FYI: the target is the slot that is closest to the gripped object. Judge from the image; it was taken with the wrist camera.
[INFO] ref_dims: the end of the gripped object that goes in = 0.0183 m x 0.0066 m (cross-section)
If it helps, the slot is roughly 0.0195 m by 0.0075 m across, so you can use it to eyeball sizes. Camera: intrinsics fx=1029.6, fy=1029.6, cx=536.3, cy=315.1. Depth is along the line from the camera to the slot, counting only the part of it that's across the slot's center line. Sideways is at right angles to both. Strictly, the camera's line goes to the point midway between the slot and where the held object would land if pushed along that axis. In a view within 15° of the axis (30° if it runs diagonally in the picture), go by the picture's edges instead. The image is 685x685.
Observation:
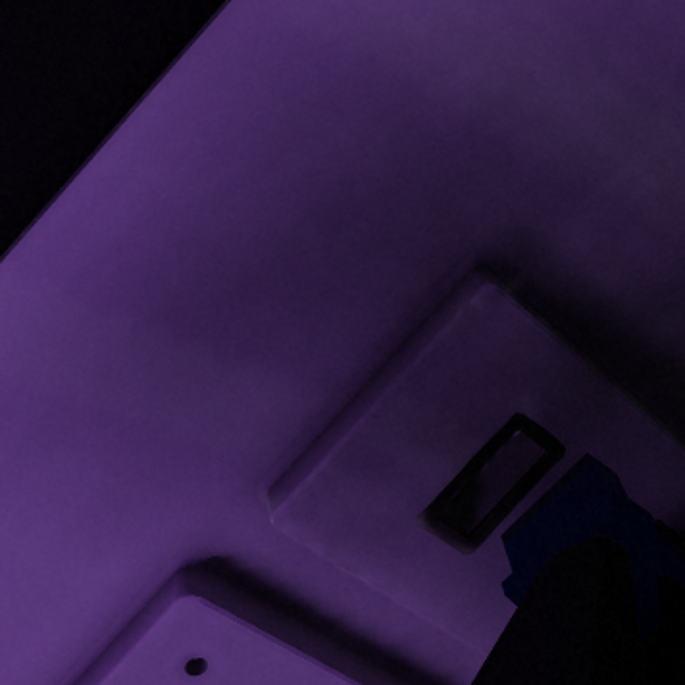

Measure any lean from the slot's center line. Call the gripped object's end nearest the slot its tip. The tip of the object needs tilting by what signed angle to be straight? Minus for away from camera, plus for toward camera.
-4.7°
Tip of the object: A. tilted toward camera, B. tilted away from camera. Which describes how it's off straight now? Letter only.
A
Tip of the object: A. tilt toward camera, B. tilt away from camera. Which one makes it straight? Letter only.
B
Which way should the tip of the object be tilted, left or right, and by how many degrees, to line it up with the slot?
Left, 6.5 degrees
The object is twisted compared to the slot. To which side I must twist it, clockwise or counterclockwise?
Clockwise
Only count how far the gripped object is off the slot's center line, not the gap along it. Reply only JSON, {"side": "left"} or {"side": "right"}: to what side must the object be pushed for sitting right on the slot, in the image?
{"side": "left"}
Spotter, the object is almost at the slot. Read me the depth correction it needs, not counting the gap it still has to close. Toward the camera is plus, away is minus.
-2.0 mm
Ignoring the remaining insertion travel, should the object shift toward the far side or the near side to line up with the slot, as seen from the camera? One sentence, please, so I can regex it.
It should shift toward the far side.
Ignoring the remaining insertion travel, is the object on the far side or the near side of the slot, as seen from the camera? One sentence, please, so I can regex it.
It is on the near side.
